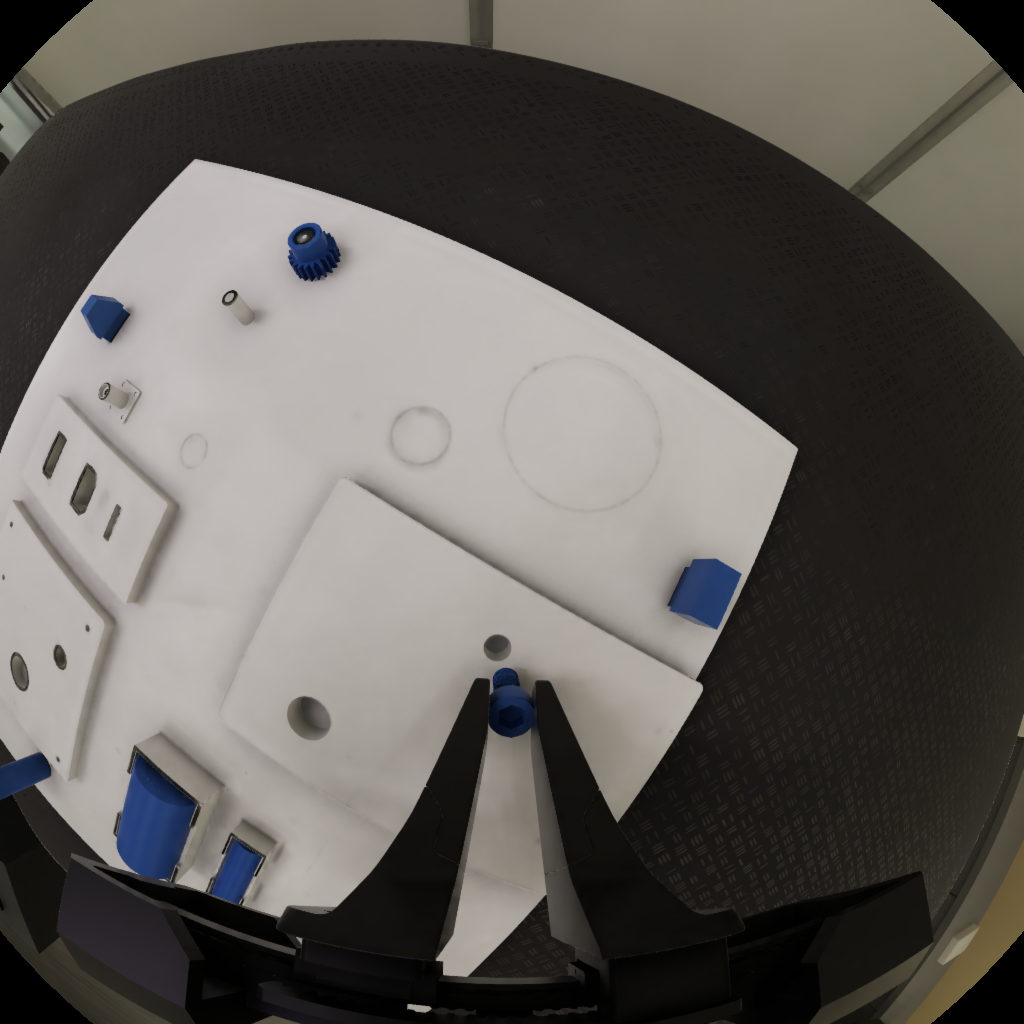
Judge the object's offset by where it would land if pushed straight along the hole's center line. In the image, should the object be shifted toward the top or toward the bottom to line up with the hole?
Toward the top
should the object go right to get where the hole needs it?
no
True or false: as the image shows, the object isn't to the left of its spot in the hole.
True
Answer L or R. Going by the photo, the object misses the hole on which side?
R
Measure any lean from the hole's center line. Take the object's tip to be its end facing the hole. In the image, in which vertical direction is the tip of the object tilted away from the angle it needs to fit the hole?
Up
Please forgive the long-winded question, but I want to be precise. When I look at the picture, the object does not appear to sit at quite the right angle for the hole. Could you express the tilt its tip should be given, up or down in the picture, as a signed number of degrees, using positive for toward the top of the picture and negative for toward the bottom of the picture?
-8°
